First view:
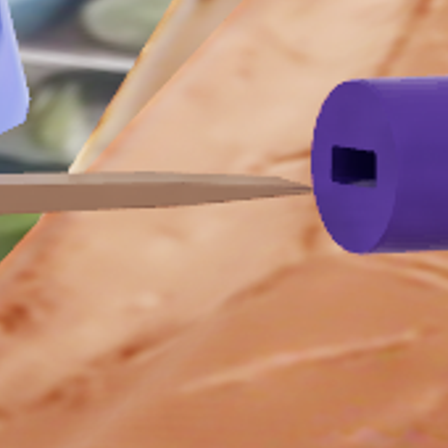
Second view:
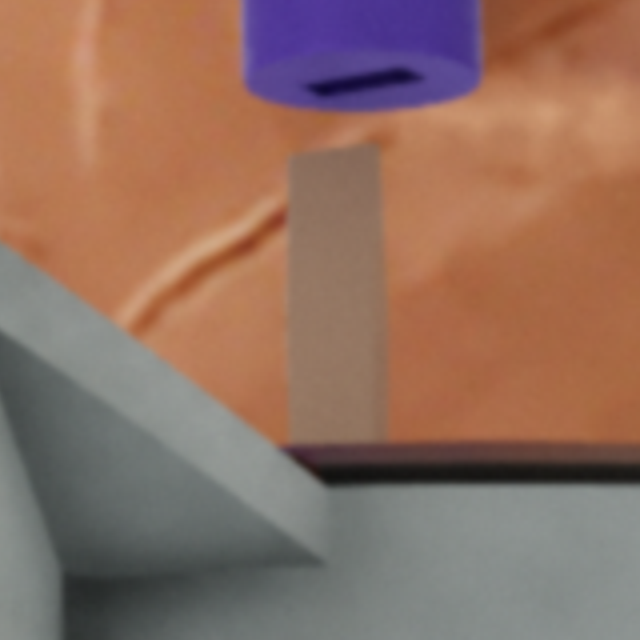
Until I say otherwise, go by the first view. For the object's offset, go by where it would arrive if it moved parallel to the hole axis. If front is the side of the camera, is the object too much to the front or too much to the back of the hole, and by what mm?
Too much to the back, 4.2 mm.

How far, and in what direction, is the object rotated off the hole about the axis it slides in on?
4 degrees clockwise

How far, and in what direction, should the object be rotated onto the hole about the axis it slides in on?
4 degrees counterclockwise

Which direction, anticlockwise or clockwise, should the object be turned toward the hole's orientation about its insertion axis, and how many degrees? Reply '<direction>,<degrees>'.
anticlockwise,4

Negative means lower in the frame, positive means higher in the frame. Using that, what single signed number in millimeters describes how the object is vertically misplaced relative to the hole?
-1.6 mm

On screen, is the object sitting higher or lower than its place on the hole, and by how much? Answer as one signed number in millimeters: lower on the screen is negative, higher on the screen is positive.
-1.6 mm
